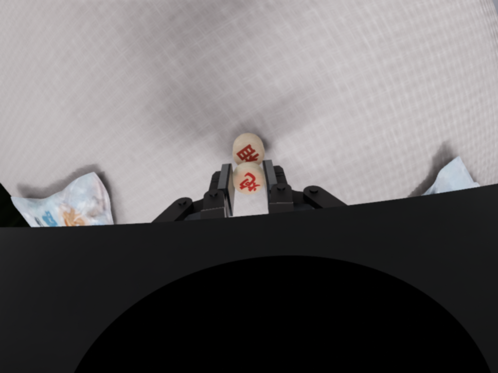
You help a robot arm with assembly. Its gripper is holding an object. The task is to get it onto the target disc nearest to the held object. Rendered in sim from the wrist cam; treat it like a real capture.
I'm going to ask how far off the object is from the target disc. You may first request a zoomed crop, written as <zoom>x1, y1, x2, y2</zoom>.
<zoom>200, 90, 310, 200</zoom>
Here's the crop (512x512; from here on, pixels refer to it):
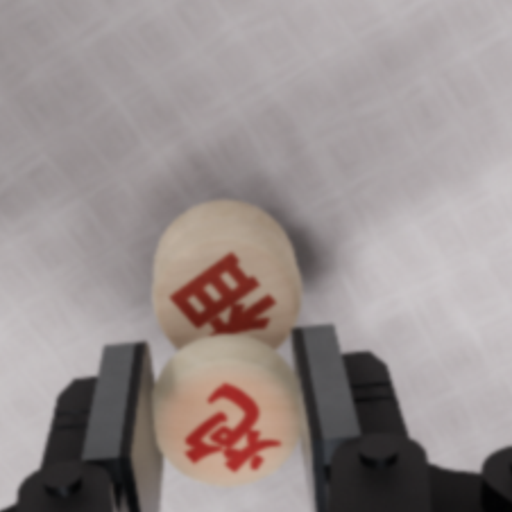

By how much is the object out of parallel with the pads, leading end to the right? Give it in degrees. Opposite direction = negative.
0

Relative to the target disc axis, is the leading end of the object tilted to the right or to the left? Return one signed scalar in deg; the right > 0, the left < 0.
-4

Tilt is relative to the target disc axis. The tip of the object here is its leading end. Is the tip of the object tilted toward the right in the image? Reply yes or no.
no

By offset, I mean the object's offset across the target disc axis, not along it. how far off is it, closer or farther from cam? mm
farther, 14.3 mm

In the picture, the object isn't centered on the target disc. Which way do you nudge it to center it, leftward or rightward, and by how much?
Leftward, 1.6 mm

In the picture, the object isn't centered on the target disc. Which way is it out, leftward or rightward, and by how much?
Rightward, 1.6 mm

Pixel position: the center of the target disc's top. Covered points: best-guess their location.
[225, 306]

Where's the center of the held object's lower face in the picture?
[226, 394]

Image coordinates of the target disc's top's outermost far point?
[219, 370]

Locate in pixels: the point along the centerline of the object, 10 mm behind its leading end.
[227, 425]

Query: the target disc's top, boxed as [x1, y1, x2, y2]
[154, 240, 297, 370]

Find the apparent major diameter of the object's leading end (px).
143 px

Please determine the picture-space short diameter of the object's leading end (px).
124 px

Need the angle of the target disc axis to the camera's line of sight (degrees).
25°

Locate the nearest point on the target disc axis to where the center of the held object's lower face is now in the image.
[224, 315]

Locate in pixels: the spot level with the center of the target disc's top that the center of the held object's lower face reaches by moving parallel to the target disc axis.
[227, 385]
